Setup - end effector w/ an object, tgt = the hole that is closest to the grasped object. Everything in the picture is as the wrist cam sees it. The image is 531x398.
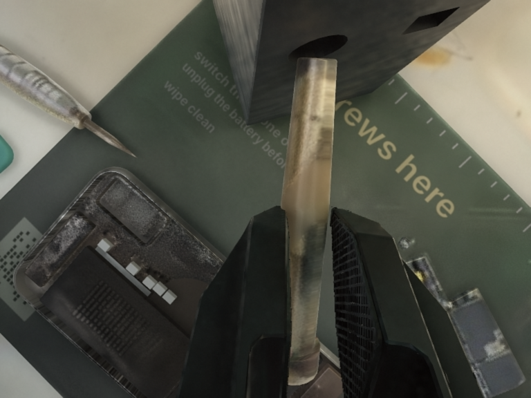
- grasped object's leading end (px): (317, 58)
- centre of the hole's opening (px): (317, 49)
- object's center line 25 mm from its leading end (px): (308, 164)
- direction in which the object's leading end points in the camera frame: [0.05, -0.95, -0.32]
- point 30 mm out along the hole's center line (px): (351, 175)
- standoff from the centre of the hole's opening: 2.0 mm
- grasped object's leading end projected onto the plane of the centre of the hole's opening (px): (315, 50)
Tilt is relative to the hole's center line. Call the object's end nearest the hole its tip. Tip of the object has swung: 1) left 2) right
2
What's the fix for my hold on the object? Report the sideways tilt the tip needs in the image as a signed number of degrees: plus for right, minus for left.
-20.7°
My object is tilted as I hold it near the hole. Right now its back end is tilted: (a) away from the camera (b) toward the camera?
a
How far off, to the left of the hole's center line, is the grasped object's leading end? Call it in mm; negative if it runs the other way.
0.5
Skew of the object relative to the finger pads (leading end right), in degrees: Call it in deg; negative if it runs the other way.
-0.5
